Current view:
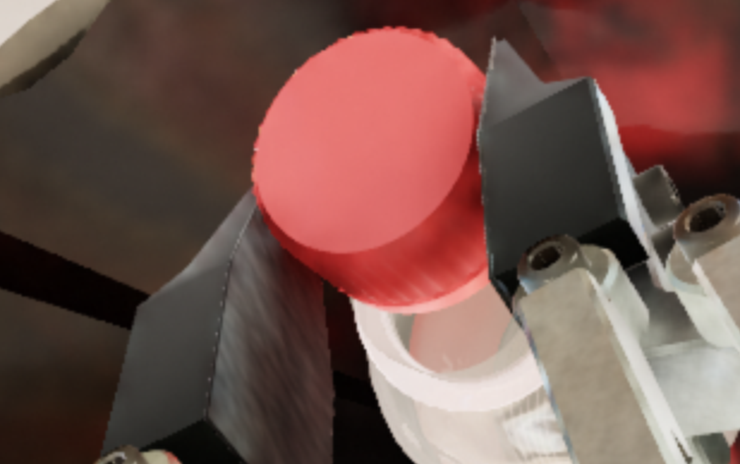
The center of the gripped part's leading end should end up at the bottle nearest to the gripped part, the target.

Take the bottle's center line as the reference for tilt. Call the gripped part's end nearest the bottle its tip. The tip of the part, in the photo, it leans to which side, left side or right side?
right
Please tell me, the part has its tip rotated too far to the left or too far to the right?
Too far to the right.
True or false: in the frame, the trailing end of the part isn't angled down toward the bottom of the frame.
True
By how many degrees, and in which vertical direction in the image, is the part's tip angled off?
8° down
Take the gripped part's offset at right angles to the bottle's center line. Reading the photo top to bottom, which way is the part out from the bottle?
Toward the top
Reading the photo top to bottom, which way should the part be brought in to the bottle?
Toward the bottom
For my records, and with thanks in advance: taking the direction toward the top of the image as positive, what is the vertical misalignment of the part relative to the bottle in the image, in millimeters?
+8.4 mm
